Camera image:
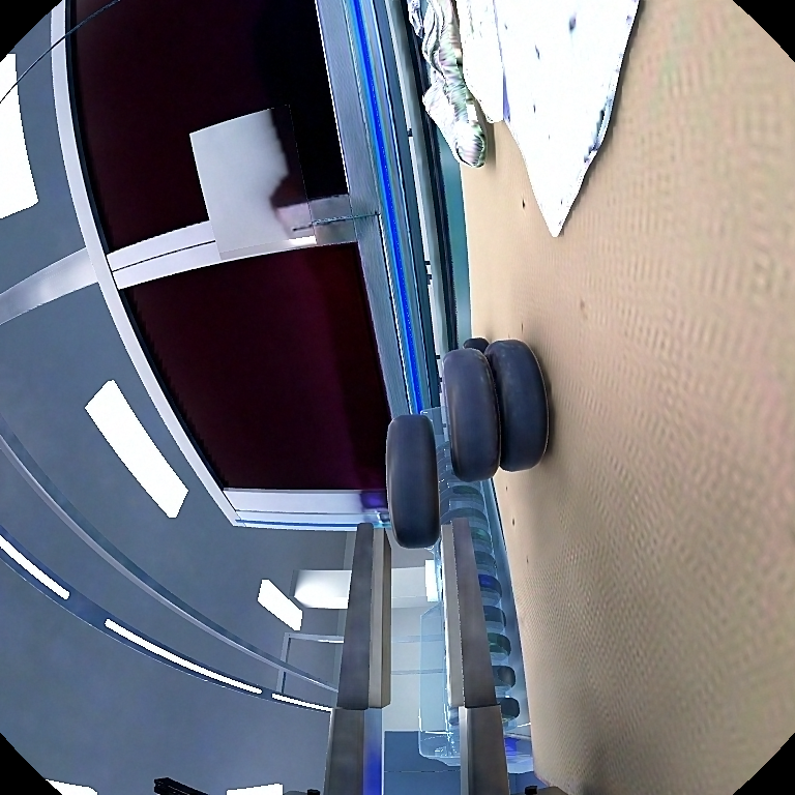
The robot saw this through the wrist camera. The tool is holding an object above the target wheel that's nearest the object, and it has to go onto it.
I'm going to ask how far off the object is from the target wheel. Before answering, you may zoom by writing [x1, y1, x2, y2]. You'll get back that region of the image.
[260, 340, 650, 730]
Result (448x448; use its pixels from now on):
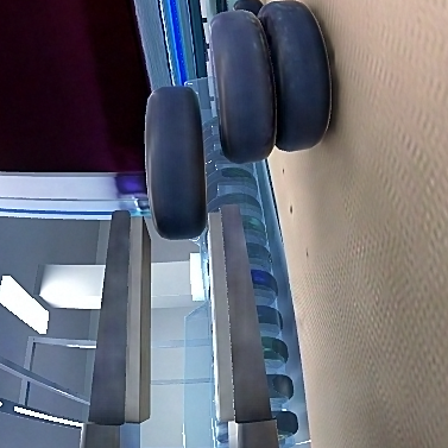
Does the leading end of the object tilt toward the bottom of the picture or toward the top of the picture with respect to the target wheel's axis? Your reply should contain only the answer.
down
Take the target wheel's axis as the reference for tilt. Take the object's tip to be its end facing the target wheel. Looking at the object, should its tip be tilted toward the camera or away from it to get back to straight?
toward
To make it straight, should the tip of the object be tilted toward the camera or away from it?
The tip should be tilted 2° toward the camera.
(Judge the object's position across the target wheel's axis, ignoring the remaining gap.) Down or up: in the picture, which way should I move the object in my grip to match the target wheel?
up
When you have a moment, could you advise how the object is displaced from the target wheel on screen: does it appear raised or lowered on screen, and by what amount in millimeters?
Lowered, 20 mm
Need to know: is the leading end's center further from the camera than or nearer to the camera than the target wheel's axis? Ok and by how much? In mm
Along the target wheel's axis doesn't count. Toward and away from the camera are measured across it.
Hard to tell from this view: somewhere between 9 mm nearer and 7 mm further. A closer look or another angle would help.
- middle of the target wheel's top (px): [214, 89]
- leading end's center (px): [203, 161]
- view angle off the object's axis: 88°
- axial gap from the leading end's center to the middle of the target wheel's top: 5 mm
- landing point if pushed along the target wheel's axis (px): [222, 159]
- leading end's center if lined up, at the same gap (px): [196, 91]
